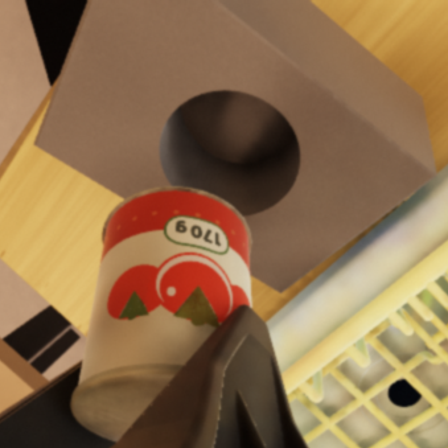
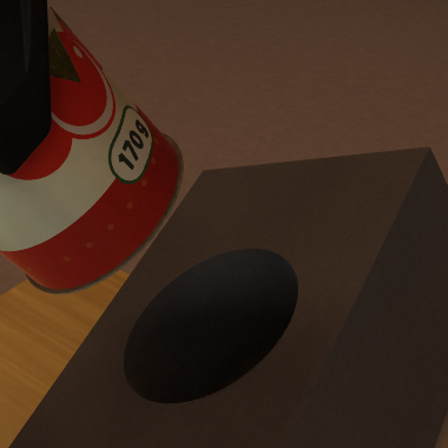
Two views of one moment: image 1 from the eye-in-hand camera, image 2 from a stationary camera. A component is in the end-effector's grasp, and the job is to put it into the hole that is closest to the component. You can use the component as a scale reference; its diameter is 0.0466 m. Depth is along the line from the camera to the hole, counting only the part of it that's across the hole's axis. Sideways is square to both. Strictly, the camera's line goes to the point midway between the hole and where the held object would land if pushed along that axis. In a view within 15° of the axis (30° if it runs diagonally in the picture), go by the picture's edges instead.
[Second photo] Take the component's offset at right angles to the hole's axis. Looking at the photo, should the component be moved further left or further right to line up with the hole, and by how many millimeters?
Further right, 4 mm
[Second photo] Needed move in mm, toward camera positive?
13 mm
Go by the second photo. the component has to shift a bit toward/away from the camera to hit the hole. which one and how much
toward, 13 mm
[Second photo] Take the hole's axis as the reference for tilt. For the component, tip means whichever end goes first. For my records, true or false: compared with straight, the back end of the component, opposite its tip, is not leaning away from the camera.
True
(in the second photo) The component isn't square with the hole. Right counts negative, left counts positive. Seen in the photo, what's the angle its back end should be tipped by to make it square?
-7.4°
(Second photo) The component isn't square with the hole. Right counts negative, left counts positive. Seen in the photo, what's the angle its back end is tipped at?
7.4°
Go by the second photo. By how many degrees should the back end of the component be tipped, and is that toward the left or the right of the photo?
7.4°, toward the right.
